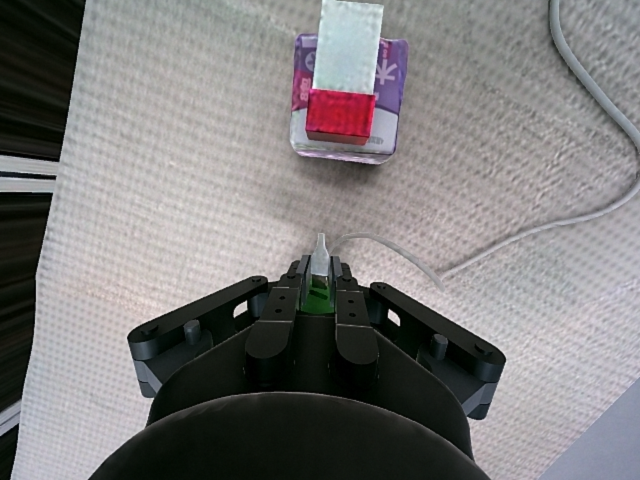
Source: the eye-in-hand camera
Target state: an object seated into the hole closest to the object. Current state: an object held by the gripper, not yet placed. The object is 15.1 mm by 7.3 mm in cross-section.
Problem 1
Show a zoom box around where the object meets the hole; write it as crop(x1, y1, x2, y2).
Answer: crop(280, 210, 390, 320)
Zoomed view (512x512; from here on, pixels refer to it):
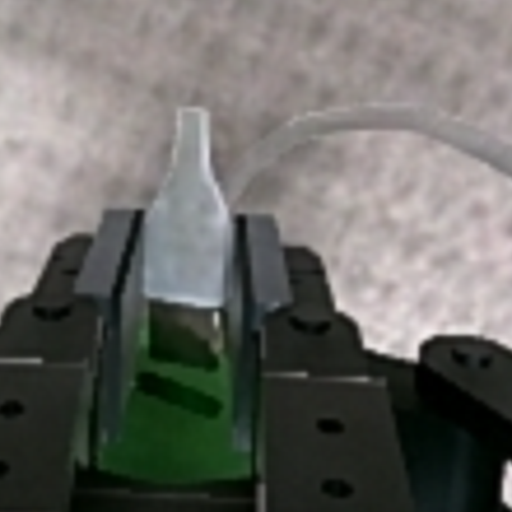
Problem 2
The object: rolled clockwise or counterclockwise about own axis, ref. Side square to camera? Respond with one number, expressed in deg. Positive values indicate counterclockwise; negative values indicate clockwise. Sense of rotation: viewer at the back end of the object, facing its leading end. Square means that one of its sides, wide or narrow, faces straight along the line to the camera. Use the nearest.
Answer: -19
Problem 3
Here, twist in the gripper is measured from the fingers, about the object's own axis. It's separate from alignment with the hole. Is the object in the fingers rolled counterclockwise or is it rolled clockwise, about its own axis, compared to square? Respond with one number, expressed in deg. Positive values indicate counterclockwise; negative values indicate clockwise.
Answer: -18
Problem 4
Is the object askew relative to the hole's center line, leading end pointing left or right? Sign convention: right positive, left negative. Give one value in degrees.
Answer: 14
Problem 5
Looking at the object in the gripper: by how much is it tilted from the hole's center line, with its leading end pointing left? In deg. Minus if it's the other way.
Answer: -14
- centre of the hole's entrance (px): (177, 393)
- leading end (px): (184, 362)
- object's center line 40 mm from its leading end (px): (192, 134)
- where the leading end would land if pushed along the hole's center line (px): (177, 388)
